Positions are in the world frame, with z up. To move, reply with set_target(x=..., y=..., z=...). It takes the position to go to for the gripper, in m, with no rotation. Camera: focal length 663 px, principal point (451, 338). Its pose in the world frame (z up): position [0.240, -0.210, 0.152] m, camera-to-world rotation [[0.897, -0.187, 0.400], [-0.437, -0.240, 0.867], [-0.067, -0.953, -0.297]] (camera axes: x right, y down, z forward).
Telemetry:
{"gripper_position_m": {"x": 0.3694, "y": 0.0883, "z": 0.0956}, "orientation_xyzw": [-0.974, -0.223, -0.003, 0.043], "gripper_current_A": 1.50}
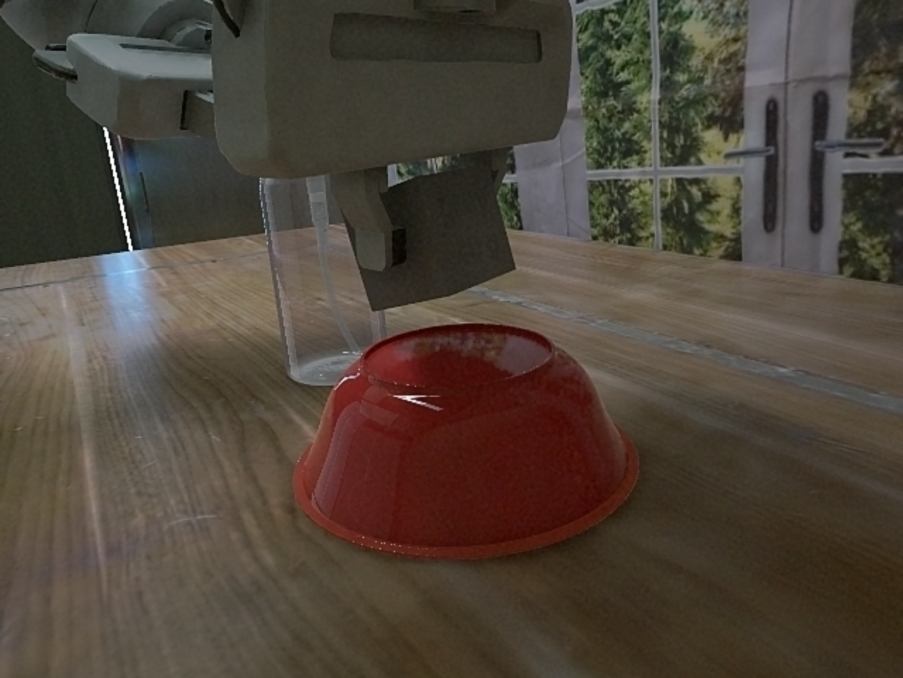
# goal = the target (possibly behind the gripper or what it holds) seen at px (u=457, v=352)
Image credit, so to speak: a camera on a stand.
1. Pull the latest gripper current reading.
1.50 A
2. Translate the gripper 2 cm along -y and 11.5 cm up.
set_target(x=0.3694, y=0.0683, z=0.2106)
